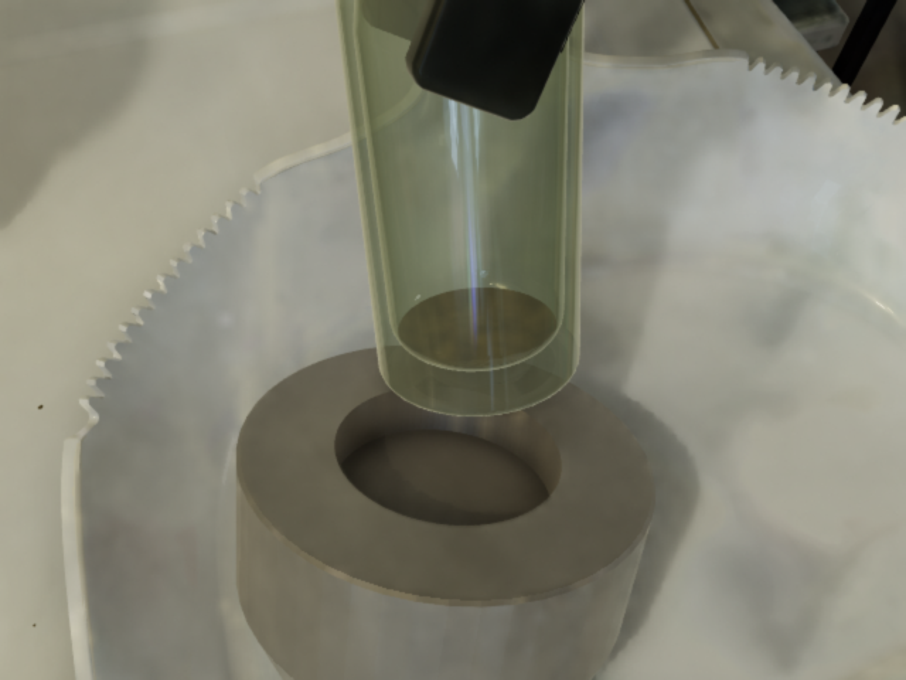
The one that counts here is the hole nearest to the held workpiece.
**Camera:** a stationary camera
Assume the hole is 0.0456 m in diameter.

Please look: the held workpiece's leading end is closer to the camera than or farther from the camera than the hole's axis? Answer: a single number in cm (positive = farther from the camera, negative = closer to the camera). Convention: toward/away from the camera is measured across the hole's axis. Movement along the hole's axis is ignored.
+2.74
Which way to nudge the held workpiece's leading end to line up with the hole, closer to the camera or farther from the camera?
closer
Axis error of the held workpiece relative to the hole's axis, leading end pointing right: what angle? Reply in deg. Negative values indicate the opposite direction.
+10
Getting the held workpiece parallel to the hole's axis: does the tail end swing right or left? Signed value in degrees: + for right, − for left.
+10
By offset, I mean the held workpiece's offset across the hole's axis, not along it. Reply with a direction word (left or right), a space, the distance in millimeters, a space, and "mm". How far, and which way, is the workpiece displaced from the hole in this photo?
right 3.6 mm
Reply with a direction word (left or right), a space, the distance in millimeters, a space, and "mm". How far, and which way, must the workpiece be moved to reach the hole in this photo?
left 3.6 mm
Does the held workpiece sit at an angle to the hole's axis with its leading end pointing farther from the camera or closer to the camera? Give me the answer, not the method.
farther
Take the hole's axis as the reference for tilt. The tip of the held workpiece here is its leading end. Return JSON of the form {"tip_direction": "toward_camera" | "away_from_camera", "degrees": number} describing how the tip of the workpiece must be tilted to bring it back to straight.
{"tip_direction": "toward_camera", "degrees": 3}
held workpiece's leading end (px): [478, 361]
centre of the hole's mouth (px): [448, 448]
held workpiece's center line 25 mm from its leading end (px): [473, 261]
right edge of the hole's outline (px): [561, 465]
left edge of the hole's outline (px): [336, 432]
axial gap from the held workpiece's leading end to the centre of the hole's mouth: 0.48 cm
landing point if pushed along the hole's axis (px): [476, 379]
